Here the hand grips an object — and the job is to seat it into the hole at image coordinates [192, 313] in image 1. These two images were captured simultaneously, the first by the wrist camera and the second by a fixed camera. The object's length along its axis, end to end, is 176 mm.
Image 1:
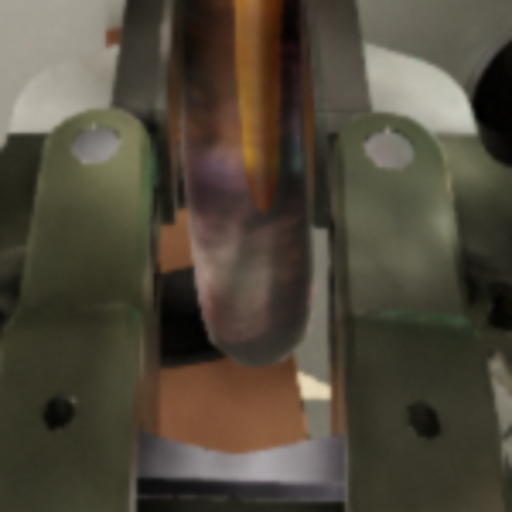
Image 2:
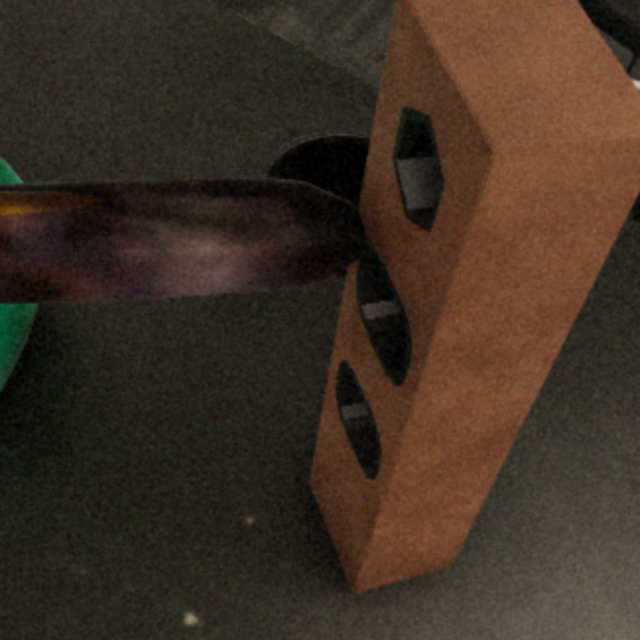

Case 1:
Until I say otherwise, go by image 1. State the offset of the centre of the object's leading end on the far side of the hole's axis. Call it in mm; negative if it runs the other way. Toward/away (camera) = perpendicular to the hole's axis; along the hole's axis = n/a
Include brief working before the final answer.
Image 1: leading end at [259, 347], hole at [192, 313]
Image 2: leading end at [357, 231], hole at [382, 316]
Let g be the gap along the axis, d the offset away from image 1's camera, and s the offset to the right in image 1
s ≈ 11.5 mm
In image 1 it looks -9.1 mm out along the axis: 0.59 g + 0.81 d - 0.04 s = -9.1
In image 2 it looks 1.9 mm out along the axis: 0.94 g + 0.25 d + 0.25 s = 1.9
Solving: g = 2.2 mm, d = -12.3 mm
Answer: -12.3

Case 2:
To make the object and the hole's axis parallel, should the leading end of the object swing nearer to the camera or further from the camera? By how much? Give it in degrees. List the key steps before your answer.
If it were straight, the object would be seen about 34° from end-on
It's seen about 32° from end-on
Its rear end leans 34 - 32 = 2° nearer to the camera, so its leading end points further from the camera
Answer: Nearer, 2 degrees

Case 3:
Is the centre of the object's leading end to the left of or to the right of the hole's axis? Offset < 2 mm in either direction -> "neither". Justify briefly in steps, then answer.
Leading end at [259, 347], hole at [192, 313]
Gap along the axis ≈ 2.3 mm
Pushed straight in, it lands at [260, 355]
Its miss has a component of 57.8 px to the right
Scale that way ≈ 5.01 px/mm
Offset = 57.8 / 5.01 = 11.5 mm
Answer: Right

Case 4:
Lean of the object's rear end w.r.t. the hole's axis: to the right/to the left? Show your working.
Leading end at [259, 347]
50 mm back along its center line: [255, 164]
If it were straight, that would be at [222, 163]
The difference has a component of 31.0 px to the right
At about 5.88 px/mm, that's 31.0 / 5.88 = 5.3 mm
Its rear end leans asin(5.3 / 50) = 6° that way, so its leading end points to the left
Answer: Right
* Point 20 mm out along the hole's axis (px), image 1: [176, 247]
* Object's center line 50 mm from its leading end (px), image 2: [89, 235]
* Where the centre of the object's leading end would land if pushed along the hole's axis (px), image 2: [368, 229]
